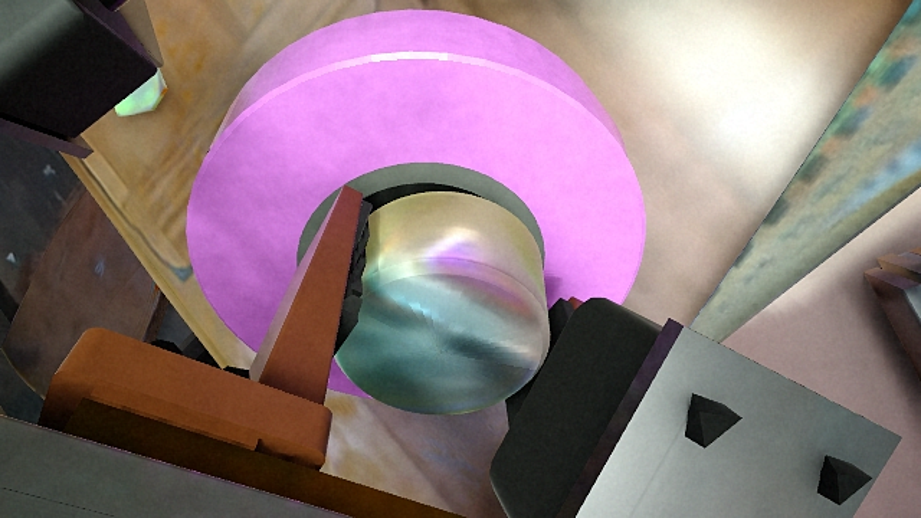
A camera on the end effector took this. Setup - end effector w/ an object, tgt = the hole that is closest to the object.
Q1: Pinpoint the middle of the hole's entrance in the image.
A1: [422, 271]
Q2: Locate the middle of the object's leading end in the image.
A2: [441, 277]
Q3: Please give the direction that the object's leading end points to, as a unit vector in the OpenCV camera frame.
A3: [0.01, -0.65, 0.76]
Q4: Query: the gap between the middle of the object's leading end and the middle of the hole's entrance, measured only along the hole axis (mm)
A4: 3.5 mm
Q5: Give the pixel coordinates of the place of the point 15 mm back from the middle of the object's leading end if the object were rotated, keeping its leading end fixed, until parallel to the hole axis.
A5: [444, 325]
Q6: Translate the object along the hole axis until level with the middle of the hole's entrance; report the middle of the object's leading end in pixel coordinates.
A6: [441, 267]
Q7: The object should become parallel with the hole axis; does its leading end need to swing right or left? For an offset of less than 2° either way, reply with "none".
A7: left
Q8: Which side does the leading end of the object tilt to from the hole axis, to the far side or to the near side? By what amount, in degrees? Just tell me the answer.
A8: far side, 1°
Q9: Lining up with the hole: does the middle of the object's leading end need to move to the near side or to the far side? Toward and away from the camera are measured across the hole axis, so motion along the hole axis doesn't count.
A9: far side
